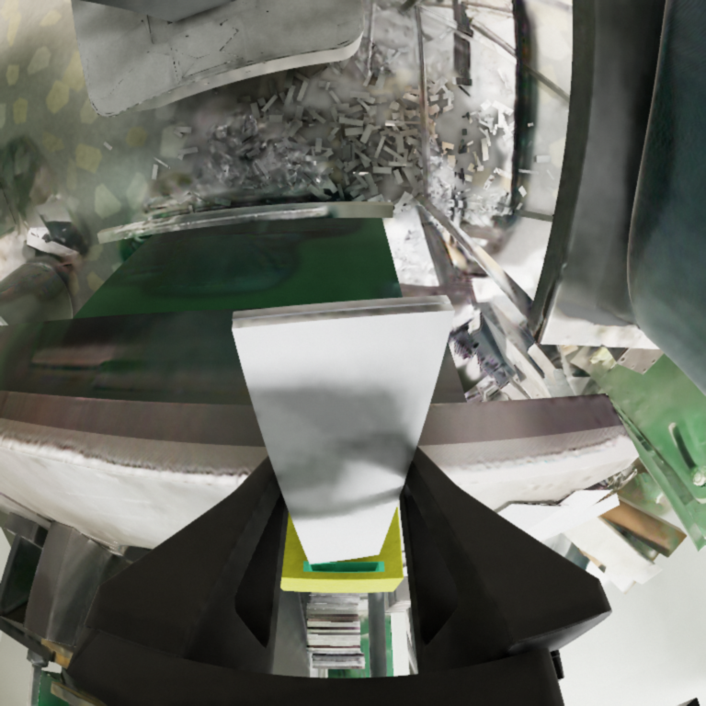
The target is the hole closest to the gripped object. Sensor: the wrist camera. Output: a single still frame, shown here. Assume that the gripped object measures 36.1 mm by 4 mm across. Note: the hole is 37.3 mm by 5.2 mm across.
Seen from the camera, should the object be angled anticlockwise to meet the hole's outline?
No
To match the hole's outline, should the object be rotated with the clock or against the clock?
with
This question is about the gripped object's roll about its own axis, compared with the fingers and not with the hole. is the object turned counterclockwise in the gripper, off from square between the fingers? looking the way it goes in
yes
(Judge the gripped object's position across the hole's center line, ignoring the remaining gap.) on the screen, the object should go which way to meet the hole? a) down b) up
a
